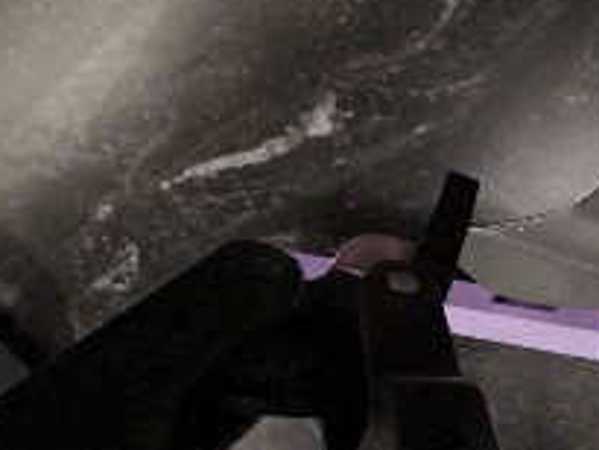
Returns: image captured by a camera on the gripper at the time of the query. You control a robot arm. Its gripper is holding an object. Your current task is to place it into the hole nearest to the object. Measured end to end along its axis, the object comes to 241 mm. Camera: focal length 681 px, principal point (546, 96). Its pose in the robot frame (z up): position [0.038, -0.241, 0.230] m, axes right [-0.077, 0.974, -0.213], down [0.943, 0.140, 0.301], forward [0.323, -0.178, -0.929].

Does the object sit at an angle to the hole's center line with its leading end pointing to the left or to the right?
left
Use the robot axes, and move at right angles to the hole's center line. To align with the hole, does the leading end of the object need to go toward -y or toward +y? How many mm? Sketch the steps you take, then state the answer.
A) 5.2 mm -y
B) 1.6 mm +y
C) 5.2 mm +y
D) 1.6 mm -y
Move to the right ≈ 4.5 mm, along [-0.25, 0.89, -0.38]
Move away from the viewer ≈ -2.7 mm, along [-0.50, -0.45, -0.74]
y: 4.5 × 0.89 + -2.7 × -0.45 = 5.2 mm
So: C
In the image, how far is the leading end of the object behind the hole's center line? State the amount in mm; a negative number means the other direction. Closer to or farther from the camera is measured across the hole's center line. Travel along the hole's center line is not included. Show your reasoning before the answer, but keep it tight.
Leading end at (509, 296), hole at (523, 303)
Gap along the axis ≈ 3.2 mm
Pushed straight in, it lands at (510, 299)
Its miss has a component of 7.4 px away from the viewer
Scale that way ≈ 2.68 px/mm
Offset = 7.4 / 2.68 = 2.8 mm
So: +2.8
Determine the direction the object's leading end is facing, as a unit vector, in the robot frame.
[0.67, -0.32, -0.67]
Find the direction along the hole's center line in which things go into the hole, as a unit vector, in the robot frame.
[0.83, 0.00, -0.56]
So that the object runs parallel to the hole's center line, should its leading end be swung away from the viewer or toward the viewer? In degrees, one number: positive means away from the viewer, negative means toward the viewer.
-19
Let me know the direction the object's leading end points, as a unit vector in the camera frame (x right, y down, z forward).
[-0.22, 0.38, 0.90]
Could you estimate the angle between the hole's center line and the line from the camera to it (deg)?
22°
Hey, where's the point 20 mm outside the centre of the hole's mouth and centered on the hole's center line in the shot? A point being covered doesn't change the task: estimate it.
(519, 281)
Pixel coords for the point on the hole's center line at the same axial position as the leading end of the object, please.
(523, 300)
